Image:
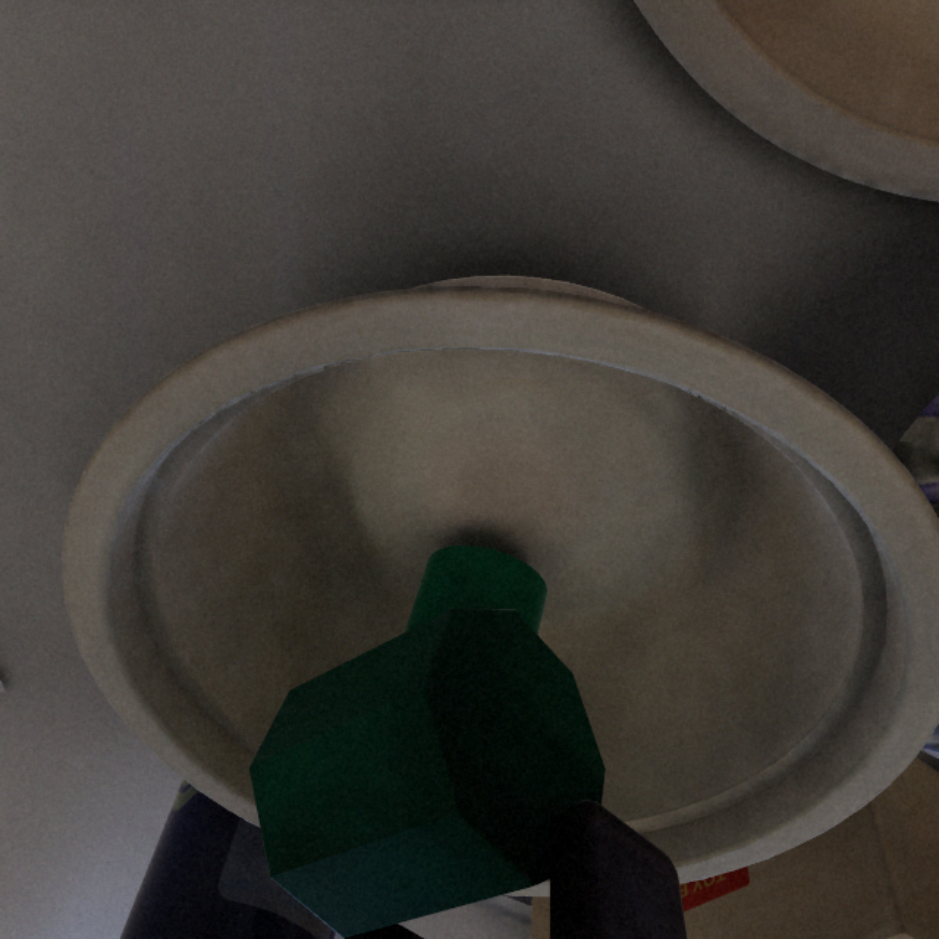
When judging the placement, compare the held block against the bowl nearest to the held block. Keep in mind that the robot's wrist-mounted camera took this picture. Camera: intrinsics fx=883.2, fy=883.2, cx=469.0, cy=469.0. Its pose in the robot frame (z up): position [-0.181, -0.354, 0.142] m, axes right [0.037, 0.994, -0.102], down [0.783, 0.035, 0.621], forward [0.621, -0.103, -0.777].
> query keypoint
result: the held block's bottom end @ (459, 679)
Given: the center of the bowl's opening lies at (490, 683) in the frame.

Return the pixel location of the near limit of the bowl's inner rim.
(536, 352)
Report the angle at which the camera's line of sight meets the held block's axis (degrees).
48.1
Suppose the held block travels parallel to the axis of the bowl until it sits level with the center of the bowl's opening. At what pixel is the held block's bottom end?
(461, 665)
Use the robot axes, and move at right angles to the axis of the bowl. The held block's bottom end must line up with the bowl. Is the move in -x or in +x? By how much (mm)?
4.5 mm +x
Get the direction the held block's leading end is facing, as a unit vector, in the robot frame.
[0.10, 0.12, -0.99]
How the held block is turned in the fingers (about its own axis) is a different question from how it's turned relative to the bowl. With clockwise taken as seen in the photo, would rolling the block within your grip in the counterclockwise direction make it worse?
No
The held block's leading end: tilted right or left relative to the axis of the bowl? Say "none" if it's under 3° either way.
right
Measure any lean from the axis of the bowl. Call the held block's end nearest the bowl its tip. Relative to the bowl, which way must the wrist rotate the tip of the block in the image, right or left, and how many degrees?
Left, 7.3 degrees
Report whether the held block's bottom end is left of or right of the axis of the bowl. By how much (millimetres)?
5.6 mm left
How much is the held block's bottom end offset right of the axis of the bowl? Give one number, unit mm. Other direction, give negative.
-5.6
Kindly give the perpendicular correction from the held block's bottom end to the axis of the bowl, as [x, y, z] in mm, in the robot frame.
[4.5, 5.1, 0.0]
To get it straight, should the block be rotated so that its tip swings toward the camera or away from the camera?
Toward the camera
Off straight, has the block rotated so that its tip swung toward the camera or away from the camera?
Away from the camera
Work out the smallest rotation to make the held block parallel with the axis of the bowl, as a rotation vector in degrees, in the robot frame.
[-7, 6, 0]
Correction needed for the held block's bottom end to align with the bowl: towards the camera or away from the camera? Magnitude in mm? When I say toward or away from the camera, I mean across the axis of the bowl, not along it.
3.9 mm away
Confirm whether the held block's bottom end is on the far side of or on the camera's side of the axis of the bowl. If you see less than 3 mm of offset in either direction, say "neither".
camera's side
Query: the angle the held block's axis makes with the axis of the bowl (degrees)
8.8
